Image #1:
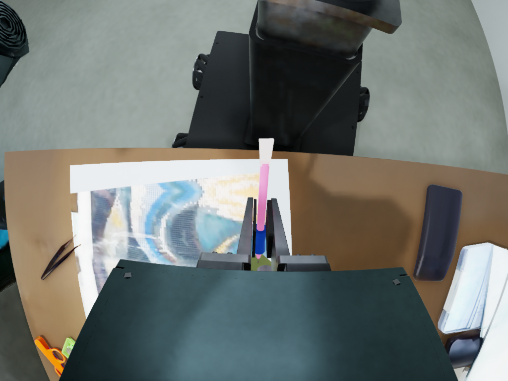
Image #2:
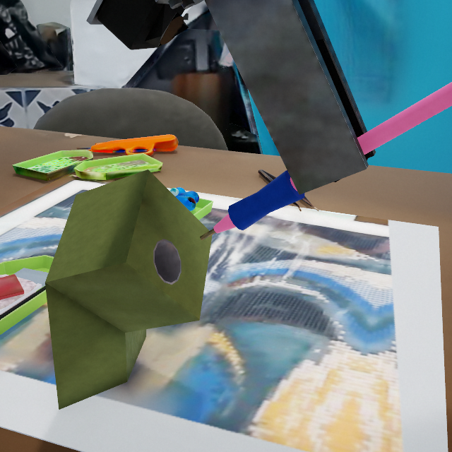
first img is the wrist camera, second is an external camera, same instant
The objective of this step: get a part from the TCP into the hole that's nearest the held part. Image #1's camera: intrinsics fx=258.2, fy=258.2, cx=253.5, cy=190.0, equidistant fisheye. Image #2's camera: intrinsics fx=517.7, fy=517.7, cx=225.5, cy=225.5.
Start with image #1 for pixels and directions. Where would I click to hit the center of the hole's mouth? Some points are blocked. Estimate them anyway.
(266, 270)
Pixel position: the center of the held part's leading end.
(257, 262)
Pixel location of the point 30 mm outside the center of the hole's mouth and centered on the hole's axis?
(268, 246)
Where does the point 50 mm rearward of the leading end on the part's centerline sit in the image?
(260, 224)
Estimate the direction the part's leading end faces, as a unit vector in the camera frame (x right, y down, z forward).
[-0.03, 0.80, 0.60]
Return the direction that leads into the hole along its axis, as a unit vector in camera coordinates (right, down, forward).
[-0.04, 0.92, 0.40]
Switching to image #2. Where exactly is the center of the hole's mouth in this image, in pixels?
(167, 261)
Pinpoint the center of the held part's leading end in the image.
(201, 238)
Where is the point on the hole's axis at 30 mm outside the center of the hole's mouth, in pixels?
(232, 246)
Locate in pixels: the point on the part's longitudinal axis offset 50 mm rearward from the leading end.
(304, 178)
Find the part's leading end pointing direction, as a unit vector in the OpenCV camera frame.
[-0.75, 0.43, 0.50]
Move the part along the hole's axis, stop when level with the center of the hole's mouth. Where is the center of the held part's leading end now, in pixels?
(174, 245)
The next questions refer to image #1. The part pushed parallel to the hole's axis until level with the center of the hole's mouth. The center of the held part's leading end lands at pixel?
(257, 273)
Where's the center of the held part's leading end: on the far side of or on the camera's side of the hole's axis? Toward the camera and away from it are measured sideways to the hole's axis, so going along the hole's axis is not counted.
Camera's side
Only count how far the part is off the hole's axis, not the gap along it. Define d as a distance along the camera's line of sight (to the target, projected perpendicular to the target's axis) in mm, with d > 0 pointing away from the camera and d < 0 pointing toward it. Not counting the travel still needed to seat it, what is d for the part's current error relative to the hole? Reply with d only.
-4
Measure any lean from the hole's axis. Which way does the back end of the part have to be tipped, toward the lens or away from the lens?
Away from the lens
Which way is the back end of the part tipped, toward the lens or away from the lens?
Toward the lens
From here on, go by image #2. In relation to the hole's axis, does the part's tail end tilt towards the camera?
Yes
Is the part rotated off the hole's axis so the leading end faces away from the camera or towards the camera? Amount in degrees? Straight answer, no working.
Away, 3 degrees
